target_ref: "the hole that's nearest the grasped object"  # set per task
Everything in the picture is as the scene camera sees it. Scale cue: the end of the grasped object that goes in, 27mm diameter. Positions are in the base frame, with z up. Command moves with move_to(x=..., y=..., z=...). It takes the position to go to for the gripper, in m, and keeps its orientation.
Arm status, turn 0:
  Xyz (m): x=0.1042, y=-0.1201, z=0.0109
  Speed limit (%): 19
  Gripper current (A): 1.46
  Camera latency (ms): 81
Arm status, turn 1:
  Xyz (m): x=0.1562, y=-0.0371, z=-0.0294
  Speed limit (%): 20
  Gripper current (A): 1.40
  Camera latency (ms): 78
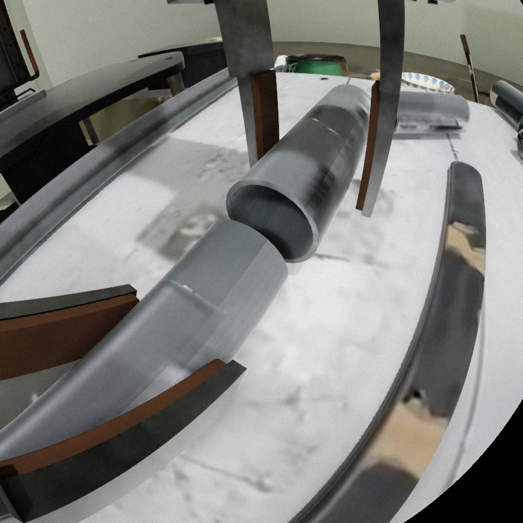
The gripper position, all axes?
x=0.1562, y=-0.0371, z=-0.0294
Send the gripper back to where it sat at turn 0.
move_to(x=0.1042, y=-0.1201, z=0.0109)
